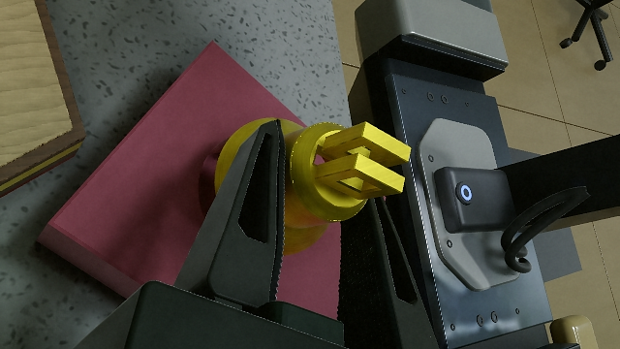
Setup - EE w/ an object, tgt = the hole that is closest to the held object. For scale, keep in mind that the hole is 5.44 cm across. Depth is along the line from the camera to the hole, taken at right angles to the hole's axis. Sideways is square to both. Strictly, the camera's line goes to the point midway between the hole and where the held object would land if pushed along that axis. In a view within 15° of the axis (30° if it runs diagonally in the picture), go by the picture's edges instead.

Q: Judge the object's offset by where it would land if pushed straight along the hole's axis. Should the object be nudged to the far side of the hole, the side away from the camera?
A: Yes

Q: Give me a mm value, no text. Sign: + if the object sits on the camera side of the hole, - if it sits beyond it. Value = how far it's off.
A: 0.9

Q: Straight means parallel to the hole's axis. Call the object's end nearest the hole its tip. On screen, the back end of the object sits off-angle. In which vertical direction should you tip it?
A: Up

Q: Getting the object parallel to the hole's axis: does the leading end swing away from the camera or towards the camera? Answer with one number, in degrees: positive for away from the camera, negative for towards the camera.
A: -6
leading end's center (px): (280, 185)
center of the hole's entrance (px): (260, 195)
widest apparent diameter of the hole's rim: 131 px
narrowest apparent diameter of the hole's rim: 110 px
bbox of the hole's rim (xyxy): [198, 133, 313, 260]
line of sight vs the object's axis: 30 degrees
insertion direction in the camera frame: [-0.57, 0.28, 0.77]
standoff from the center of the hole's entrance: 17.2 mm
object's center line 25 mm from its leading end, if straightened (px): (318, 166)
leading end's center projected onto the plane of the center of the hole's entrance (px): (258, 196)
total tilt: 9 degrees
